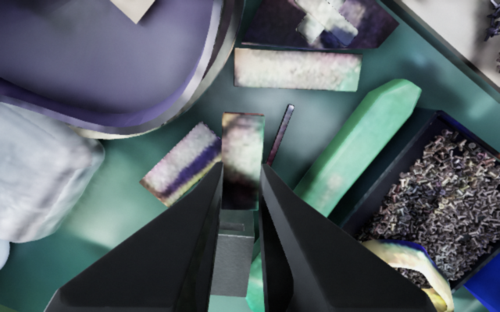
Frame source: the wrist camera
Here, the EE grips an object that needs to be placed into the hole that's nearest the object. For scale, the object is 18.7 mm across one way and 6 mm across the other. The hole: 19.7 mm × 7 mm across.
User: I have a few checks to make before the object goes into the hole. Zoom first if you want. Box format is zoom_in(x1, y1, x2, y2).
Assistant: zoom_in(150, 70, 340, 260)
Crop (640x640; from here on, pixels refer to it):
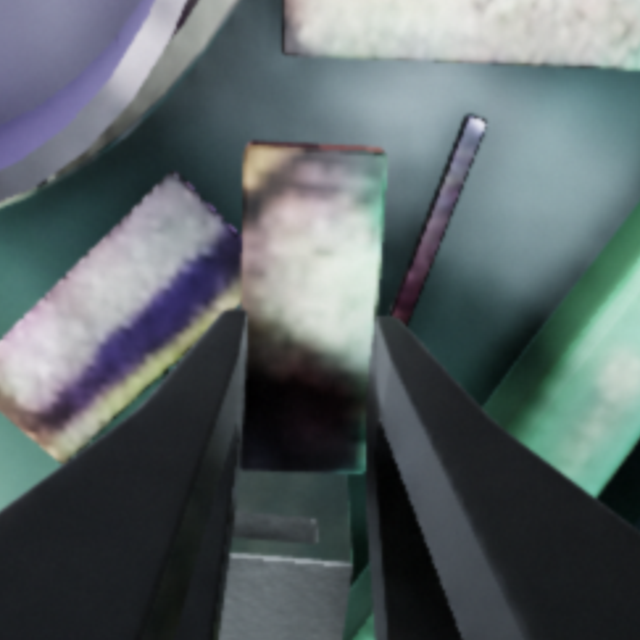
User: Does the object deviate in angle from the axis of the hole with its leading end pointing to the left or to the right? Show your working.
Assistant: Leading end at [302, 463]
30 mm back along its center line: [310, 270]
If it were straight, that would be at [323, 272]
The difference has a component of 13.1 px to the left
At about 7.24 px/mm, that's 13.1 / 7.24 = 1.8 mm
Its tail end leans asin(1.8 / 30) = 3° that way, so its leading end points to the right
=> Right
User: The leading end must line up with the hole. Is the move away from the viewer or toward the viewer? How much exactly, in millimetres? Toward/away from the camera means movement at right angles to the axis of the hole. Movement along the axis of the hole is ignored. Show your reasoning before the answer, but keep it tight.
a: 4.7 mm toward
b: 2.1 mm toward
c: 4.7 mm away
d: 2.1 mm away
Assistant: Leading end at [302, 463], hole at [256, 525]
Gap along the axis ≈ 14.6 mm
Pushed straight in, it lands at [292, 547]
Its miss has a component of 17.8 px toward the viewer
Scale that way ≈ 3.81 px/mm
Offset = 17.8 / 3.81 = 4.7 mm
=> c
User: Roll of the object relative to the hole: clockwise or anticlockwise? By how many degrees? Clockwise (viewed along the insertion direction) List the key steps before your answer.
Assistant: Across its leading end, its midline runs from [239, 461] to [364, 465]
Matched to the hole, that would run from [239, 461] to [364, 466]
So it's rolled about 1° anticlockwise
=> 1° anticlockwise
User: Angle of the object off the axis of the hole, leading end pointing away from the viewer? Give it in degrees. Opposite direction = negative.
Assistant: 0
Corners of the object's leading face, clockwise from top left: [241, 451], [363, 455], [365, 476], [237, 472]
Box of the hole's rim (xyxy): [191, 508, 318, 544]
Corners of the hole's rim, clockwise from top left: [198, 508], [318, 518], [318, 544], [191, 533]
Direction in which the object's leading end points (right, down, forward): [-0.05, 0.95, 0.30]
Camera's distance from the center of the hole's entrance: 13.5 cm
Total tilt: 3°
